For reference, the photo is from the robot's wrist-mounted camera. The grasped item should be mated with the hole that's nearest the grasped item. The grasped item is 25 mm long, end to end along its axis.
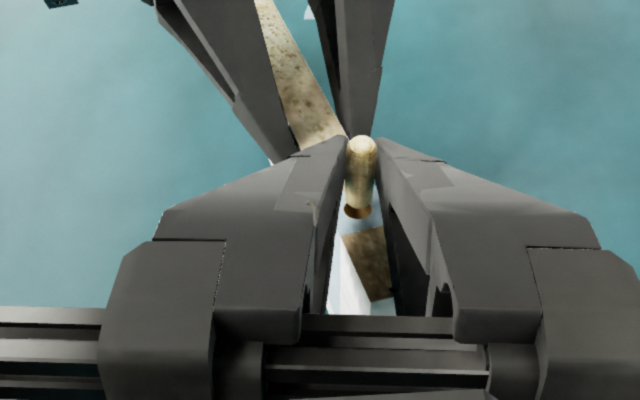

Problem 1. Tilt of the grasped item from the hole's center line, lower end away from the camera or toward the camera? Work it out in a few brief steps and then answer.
If it were straight, the grasped item would be seen about 47° from end-on
It's seen about 35° from end-on
Its top leans 47 - 35 = 12° toward the camera, so its lower end points away from the camera
=> Away
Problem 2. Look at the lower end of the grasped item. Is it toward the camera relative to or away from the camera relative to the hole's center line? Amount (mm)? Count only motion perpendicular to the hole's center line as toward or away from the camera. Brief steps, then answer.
Lower end at [358, 199], hole at [357, 209]
Gap along the axis ≈ 1.8 mm
Pushed straight in, it lands at [358, 204]
Its miss has a component of 5.0 px away from the camera
Scale that way ≈ 2.41 px/mm
Offset = 5.0 / 2.41 = 2.1 mm
=> Away, 2.1 mm
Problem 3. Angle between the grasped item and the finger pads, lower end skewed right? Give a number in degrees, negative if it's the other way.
0
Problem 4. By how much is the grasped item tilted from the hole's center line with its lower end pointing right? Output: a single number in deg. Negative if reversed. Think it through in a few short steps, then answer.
Lower end at [358, 199]
20 mm back along its center line: [361, 156]
If it were straight, that would be at [358, 144]
The difference has a component of 2.7 px right
At about 3.79 px/mm, that's 2.7 / 3.79 = 0.7 mm
Its top leans asin(0.7 / 20) = 2° that way, so its lower end points left
=> -2
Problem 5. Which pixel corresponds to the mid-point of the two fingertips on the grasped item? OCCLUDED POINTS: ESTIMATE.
[361, 144]
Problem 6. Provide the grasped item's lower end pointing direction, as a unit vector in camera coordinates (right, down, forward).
[0.01, 0.57, 0.82]
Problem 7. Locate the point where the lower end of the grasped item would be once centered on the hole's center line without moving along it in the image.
[357, 204]
